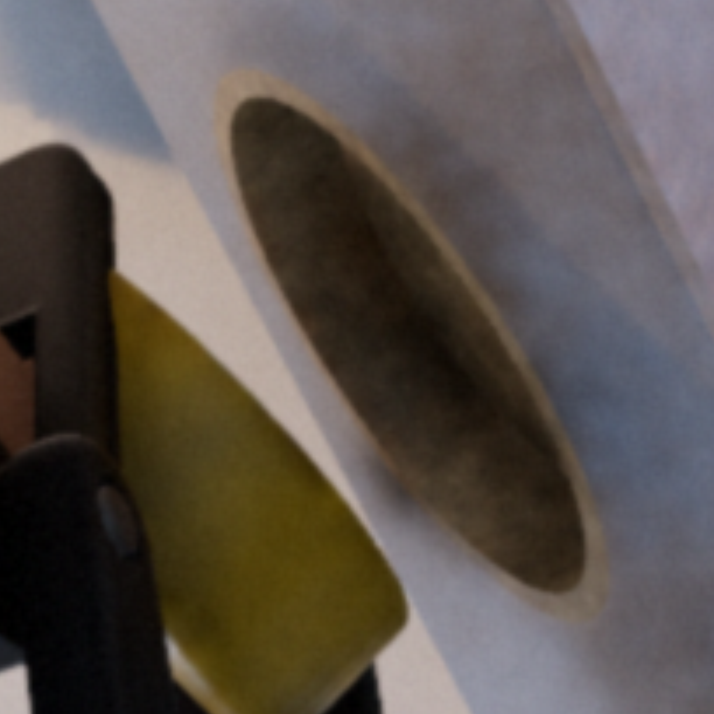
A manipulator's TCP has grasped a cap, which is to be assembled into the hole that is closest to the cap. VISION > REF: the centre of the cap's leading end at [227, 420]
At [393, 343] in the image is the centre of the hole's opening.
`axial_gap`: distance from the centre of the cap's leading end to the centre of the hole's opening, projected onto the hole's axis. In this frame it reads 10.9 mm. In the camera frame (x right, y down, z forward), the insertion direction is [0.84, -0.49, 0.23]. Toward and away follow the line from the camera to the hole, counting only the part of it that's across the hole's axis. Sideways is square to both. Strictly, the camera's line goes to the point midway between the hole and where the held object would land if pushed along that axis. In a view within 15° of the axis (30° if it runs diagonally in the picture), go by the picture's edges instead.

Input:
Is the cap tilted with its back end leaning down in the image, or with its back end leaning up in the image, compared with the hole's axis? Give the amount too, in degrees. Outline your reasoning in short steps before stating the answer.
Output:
Leading end at [227, 420]
10 mm back along its center line: [138, 506]
If it were straight, that would be at [124, 487]
The difference has a component of 23.4 px down in the image
At about 12.8 px/mm, that's 23.4 / 12.8 = 1.8 mm
Its back end leans asin(1.8 / 10) = 10° that way, so its leading end points up in the image
Answer: 10° down
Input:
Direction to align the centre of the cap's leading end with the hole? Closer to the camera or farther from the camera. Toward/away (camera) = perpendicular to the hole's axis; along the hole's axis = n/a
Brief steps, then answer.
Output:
Leading end at [227, 420], hole at [393, 343]
Gap along the axis ≈ 10.9 mm
Pushed straight in, it lands at [336, 349]
Its miss has a component of 51.0 px farther from the camera
Scale that way ≈ 3.41 px/mm
Offset = 51.0 / 3.41 = 15.0 mm
Answer: closer
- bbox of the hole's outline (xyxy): [230, 96, 585, 594]
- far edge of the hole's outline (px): [333, 380]
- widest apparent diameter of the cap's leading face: 529 px
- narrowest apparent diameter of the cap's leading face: 80 px
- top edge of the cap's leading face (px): [52, 232]
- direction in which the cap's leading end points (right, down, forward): [0.73, -0.64, 0.23]
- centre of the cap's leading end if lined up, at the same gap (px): [275, 421]
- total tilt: 11°
